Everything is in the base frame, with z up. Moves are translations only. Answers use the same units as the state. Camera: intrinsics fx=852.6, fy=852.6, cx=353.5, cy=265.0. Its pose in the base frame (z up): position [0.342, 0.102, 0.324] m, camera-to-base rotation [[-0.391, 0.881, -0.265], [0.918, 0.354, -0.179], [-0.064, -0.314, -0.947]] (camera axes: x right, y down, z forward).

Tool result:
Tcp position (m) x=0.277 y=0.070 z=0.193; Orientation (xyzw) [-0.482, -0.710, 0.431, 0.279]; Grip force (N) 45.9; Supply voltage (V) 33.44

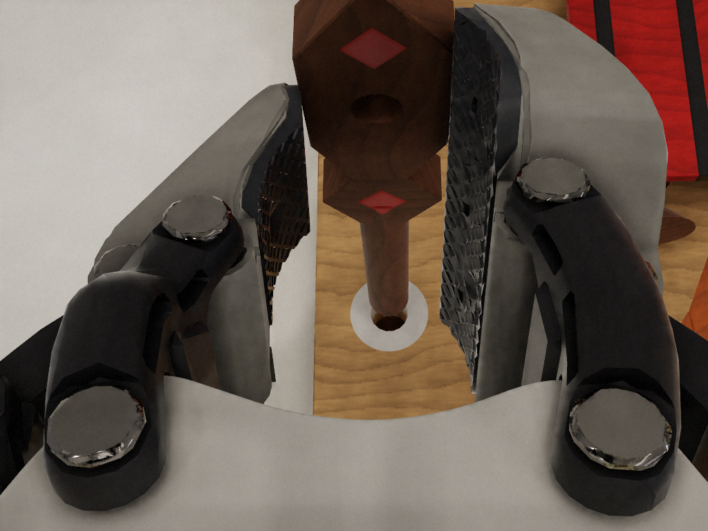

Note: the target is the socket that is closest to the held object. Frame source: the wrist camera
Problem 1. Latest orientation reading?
[-0.482, -0.710, 0.431, 0.279]

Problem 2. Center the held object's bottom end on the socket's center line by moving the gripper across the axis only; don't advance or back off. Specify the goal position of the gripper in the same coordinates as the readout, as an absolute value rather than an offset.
x=0.275 y=0.068 z=0.193

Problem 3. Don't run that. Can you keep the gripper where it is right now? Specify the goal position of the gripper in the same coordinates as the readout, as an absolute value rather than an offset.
x=0.277 y=0.070 z=0.193
